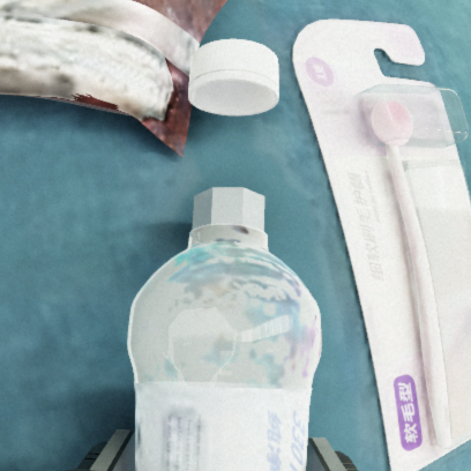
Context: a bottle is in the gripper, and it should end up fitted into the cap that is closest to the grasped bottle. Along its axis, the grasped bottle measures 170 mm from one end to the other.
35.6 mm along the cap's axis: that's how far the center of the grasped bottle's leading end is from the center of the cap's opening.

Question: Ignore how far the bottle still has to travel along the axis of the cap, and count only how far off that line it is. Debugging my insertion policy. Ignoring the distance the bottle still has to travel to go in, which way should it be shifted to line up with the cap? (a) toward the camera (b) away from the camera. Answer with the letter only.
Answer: a

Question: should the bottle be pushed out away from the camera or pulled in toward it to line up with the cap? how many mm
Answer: pulled in toward the camera, 7.1 mm

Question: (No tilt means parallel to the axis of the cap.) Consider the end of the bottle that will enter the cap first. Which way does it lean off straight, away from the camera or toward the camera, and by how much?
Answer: Away from the camera, 10°

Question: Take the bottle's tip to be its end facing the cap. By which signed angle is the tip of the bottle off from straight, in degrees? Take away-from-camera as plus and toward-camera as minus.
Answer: +10°
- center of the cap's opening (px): [233, 99]
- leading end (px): [230, 201]
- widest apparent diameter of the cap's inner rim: 83 px
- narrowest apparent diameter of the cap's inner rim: 34 px
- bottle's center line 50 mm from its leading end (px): [224, 347]
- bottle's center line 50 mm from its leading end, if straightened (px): [225, 346]
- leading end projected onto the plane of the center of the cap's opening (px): [233, 107]
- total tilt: 10 deg
